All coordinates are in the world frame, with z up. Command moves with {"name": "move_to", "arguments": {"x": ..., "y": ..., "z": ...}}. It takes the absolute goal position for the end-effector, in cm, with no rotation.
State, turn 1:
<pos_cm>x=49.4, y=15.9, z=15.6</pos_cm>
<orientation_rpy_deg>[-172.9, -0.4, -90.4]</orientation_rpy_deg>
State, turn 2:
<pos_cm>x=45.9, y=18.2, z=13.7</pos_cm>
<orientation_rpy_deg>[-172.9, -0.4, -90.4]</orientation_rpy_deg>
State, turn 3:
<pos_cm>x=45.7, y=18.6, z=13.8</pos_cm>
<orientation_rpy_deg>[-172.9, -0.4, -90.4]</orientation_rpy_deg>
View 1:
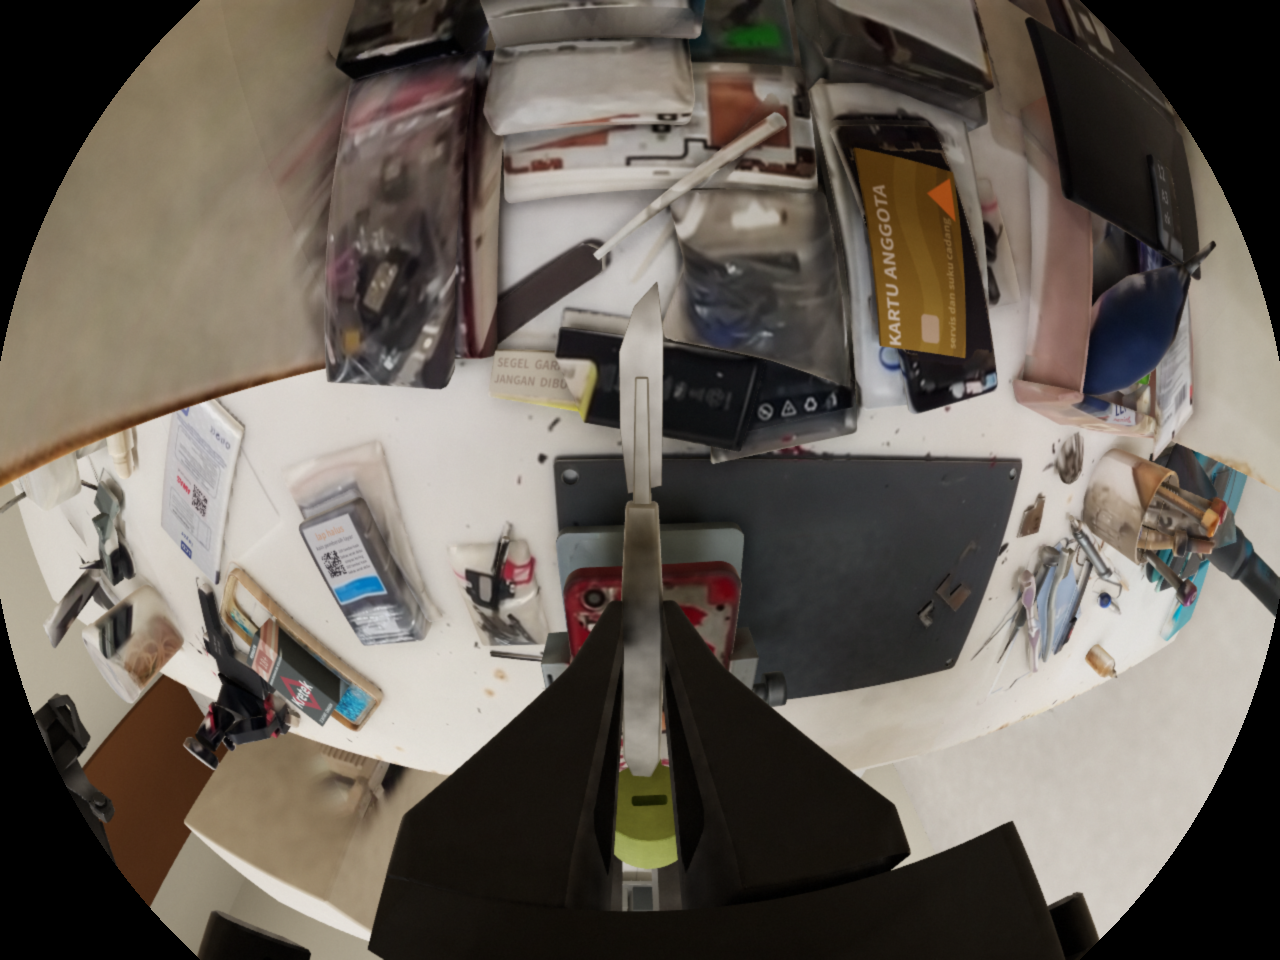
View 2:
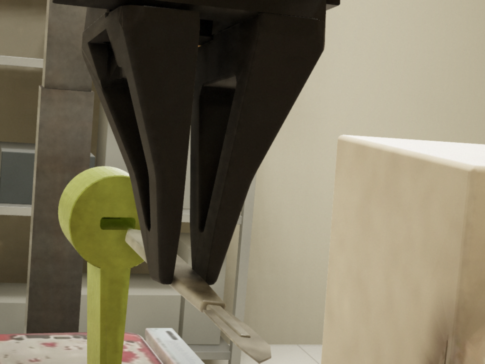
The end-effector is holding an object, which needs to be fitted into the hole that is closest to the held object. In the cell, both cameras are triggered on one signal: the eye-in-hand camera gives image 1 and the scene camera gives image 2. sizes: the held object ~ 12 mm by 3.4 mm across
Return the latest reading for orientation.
[-172.9, -0.4, -90.4]
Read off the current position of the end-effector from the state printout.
x=45.7, y=18.6, z=13.8
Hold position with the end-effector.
{"name": "move_to", "arguments": {"x": 45.7, "y": 18.6, "z": 13.8}}
